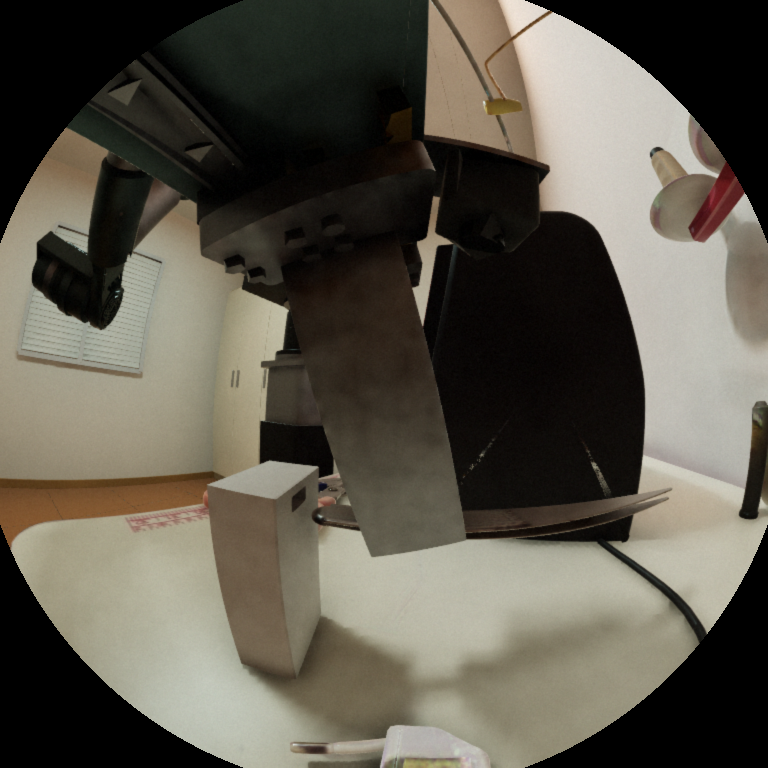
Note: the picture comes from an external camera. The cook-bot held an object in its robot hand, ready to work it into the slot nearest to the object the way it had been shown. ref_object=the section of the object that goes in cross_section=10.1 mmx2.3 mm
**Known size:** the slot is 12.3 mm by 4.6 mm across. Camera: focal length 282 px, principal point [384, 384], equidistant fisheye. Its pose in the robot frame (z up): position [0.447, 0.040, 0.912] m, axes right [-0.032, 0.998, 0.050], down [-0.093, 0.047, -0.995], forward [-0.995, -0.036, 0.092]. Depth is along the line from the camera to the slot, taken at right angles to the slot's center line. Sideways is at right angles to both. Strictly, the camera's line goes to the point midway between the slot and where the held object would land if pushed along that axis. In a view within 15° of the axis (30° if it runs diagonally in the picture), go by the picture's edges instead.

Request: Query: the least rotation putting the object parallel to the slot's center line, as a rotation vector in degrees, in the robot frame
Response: [1, 0, 0]
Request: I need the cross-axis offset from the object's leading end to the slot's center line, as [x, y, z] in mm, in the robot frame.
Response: [4.2, 0.0, 5.3]
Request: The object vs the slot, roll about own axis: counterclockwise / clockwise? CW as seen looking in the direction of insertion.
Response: counterclockwise
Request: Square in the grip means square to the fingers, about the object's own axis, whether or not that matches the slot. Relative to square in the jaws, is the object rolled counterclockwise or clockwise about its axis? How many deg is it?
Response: 1° counterclockwise
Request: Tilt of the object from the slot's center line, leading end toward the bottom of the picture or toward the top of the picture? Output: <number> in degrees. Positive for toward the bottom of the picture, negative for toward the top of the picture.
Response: -1
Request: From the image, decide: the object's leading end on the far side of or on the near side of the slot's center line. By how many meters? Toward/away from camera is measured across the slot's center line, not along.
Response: 0.006 m to the far side
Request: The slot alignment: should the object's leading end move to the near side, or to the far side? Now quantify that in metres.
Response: 0.006 m to the near side
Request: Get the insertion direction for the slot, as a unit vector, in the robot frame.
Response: [0.00, -1.00, 0.00]
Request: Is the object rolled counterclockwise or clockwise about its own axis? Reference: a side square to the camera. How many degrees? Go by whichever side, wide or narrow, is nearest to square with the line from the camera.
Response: 35° counterclockwise
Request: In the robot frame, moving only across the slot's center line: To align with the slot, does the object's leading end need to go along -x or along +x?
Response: +x
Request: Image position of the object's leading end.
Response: [312, 512]
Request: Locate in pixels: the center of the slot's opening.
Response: [299, 498]
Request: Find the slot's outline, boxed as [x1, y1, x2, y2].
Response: [291, 485, 305, 513]
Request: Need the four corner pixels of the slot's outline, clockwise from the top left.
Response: [291, 497], [305, 485], [305, 499], [291, 513]
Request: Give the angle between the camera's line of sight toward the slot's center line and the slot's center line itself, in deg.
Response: 72
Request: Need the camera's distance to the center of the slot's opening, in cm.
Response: 8.0 cm
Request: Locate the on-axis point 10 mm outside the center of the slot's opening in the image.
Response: [334, 503]
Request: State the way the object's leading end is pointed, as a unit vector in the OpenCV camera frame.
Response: [-1.00, -0.07, 0.04]
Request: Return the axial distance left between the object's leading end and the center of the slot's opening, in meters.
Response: 0.003
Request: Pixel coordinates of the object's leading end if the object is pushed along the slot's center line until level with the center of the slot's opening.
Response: [303, 511]
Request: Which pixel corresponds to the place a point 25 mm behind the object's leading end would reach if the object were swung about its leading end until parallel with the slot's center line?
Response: [399, 520]
